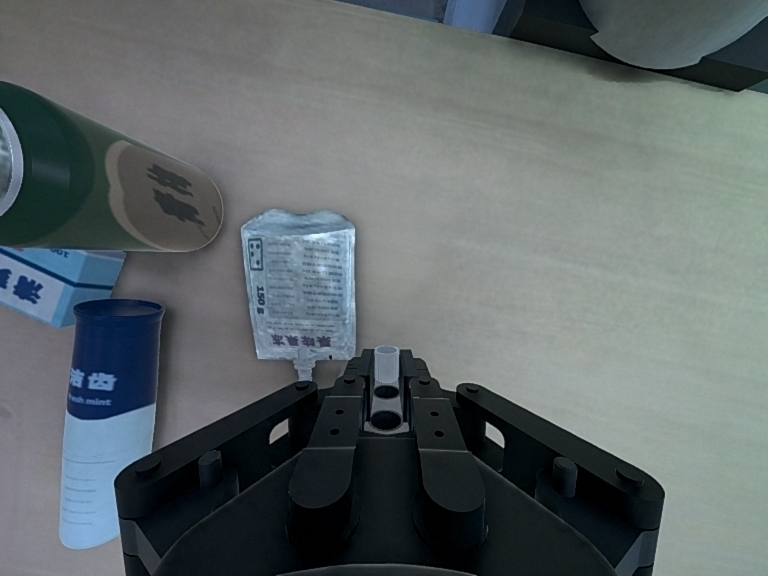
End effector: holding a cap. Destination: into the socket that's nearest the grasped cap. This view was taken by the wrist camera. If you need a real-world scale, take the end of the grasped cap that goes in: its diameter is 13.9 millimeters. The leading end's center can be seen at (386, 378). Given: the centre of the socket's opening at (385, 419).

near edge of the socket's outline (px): (385, 429)
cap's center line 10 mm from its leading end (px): (386, 361)
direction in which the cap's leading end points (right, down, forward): [-0.01, 0.99, 0.12]
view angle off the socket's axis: 57°
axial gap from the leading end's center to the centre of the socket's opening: 22.9 mm
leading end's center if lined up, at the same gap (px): (386, 381)
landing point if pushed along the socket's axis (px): (385, 416)

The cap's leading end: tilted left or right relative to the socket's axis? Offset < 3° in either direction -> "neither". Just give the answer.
neither

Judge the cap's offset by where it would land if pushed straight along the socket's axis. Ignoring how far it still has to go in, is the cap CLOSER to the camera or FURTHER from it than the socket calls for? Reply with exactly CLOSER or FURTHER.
FURTHER

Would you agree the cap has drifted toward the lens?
No
